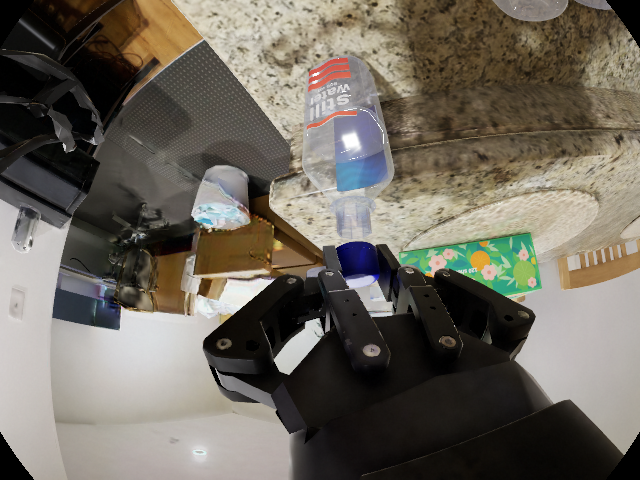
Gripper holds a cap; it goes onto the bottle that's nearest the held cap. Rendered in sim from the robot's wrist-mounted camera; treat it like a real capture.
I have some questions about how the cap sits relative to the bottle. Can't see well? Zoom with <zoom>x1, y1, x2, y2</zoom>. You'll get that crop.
<zoom>290, 210, 390, 310</zoom>
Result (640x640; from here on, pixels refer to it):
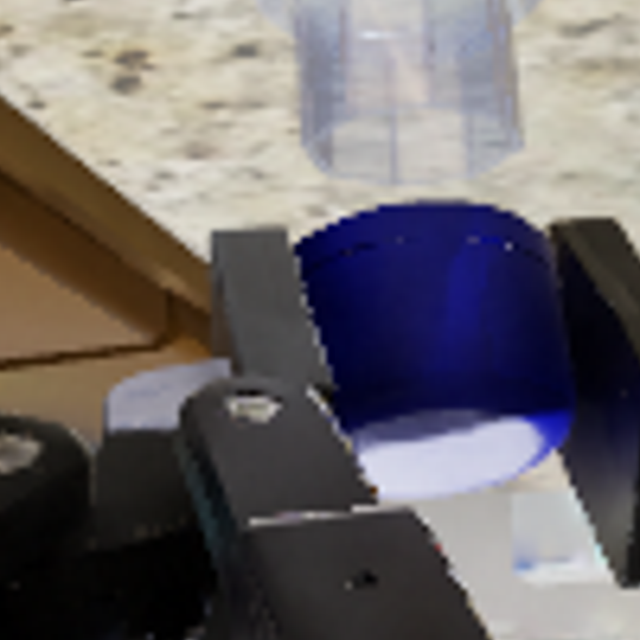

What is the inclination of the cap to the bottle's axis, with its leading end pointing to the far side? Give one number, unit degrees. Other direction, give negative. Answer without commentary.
11

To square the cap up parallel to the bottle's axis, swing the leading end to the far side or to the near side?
Near side

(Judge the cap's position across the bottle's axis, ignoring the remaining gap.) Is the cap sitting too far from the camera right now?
Yes

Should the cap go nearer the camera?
Yes
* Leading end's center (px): (414, 271)
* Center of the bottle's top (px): (413, 147)
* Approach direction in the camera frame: [-0.01, -0.94, 0.35]
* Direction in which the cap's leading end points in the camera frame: [-0.03, -0.85, 0.52]
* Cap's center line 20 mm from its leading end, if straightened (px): (423, 461)
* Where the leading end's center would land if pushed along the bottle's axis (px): (407, 158)
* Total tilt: 11°
